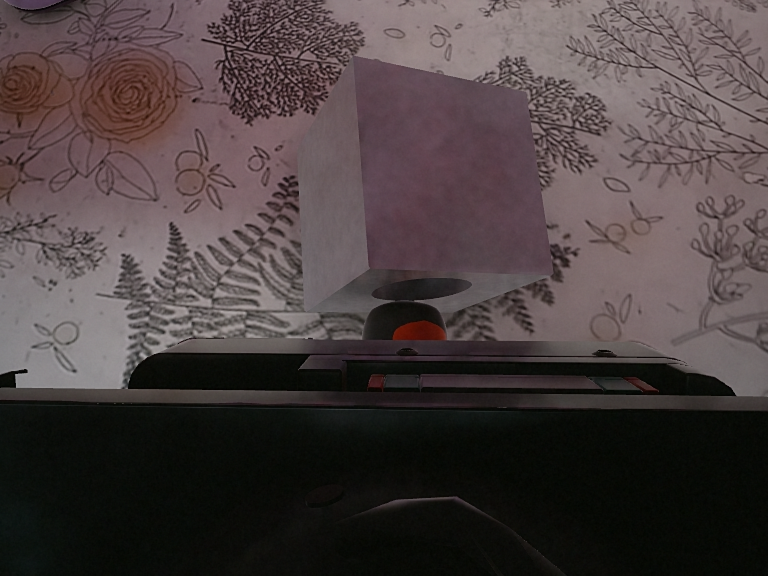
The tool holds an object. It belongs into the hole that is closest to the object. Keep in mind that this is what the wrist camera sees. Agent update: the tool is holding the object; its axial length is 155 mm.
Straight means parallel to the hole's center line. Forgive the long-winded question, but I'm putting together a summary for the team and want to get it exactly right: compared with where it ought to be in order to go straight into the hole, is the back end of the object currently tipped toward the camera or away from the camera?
Toward

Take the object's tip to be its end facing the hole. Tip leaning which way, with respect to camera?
Away from the camera.

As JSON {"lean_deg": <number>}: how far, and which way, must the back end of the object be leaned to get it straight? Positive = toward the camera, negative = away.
{"lean_deg": -2}

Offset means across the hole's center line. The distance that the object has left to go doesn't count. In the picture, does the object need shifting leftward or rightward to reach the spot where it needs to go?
It needs shifting rightward.

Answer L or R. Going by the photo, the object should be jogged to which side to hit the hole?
R

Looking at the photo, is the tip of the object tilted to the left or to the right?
To the right.

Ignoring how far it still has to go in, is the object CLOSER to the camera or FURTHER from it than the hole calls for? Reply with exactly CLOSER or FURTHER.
FURTHER

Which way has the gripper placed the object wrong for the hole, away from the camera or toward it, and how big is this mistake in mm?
Away from the camera, 2.4 mm.

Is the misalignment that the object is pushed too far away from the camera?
Yes
